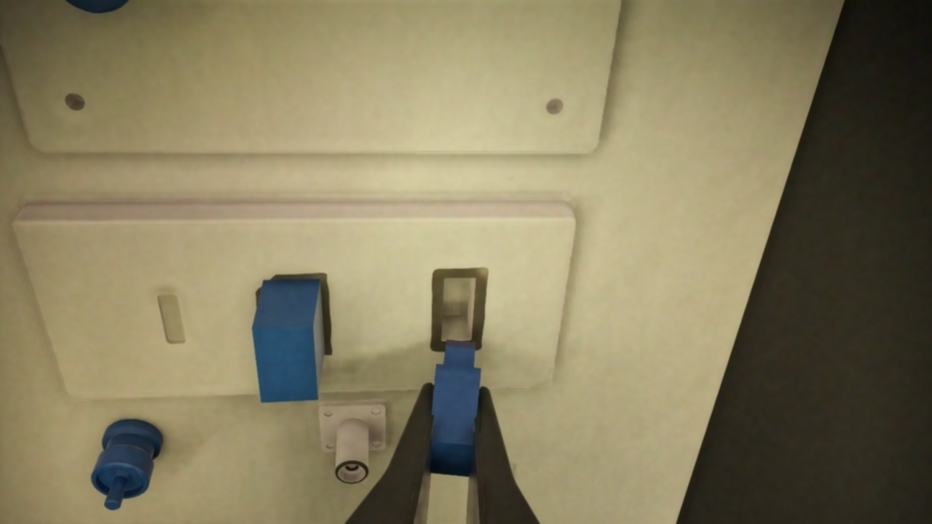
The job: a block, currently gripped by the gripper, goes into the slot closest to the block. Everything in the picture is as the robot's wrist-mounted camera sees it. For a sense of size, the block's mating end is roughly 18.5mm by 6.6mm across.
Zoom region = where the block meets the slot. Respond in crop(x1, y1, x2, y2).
crop(330, 210, 610, 490)
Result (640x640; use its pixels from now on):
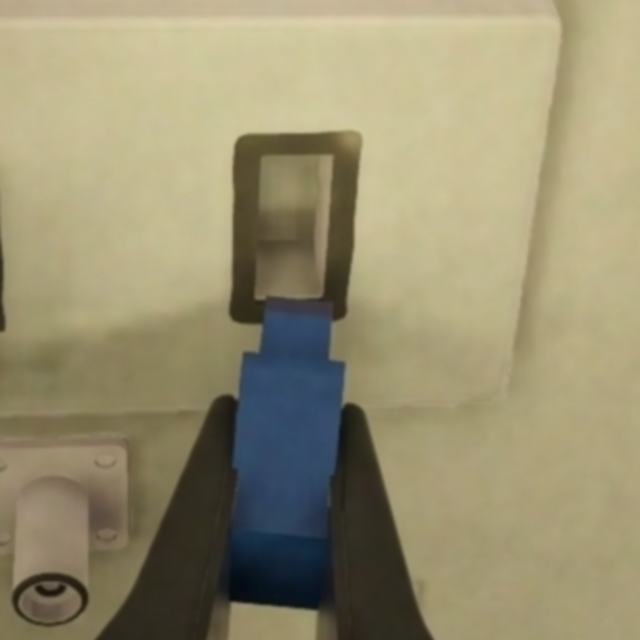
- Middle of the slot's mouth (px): (293, 232)
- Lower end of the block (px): (292, 367)
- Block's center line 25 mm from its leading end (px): (274, 563)
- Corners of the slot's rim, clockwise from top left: (259, 154), (335, 153), (324, 304), (253, 306)
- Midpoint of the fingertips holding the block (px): (289, 448)
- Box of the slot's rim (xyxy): [253, 153, 335, 306]
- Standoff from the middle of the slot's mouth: 9 mm
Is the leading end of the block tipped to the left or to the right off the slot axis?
Right
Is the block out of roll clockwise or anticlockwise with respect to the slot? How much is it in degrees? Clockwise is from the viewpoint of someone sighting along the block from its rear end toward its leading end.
Clockwise, 2 deg
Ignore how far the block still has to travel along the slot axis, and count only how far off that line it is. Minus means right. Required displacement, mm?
-2 mm
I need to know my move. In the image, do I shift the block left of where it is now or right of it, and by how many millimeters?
Right of it, 2 mm
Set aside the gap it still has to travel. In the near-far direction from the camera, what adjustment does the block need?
Move it nearer the camera.
